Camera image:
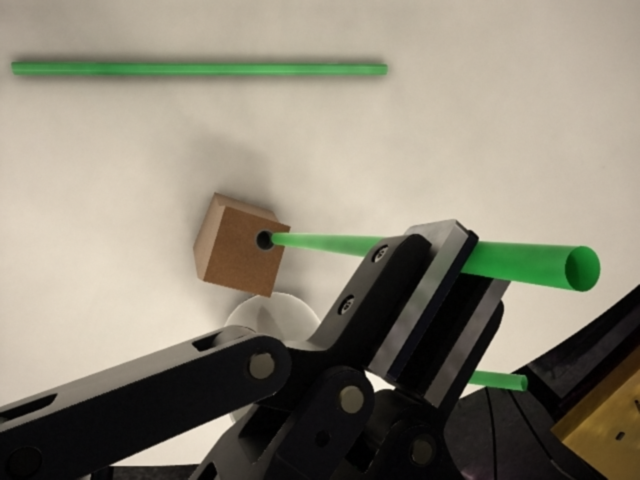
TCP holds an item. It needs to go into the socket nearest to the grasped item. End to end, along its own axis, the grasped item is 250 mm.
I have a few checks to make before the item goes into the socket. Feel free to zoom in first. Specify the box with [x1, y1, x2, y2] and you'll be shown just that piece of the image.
[220, 190, 320, 290]
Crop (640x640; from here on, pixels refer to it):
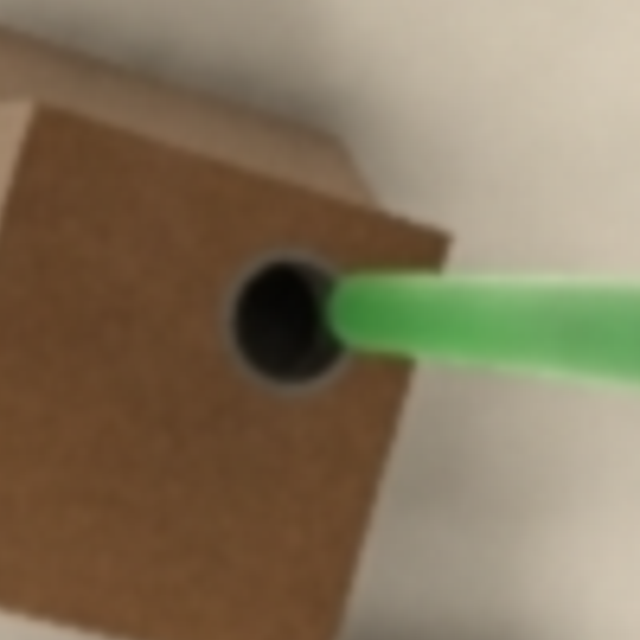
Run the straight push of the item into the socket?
No. Swing the item's back end 7° away from the camera, pivoting on its leading end. Move the item 2.2 mm down in the image. Then slide it straight in.
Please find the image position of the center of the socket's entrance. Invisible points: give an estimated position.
(292, 322)
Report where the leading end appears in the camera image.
(364, 310)
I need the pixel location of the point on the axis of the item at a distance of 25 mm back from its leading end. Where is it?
(419, 316)
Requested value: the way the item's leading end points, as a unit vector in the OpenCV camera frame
[-0.29, -0.02, 0.96]
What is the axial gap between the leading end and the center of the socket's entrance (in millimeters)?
22.4
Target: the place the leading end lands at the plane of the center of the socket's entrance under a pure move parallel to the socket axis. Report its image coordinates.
(296, 302)
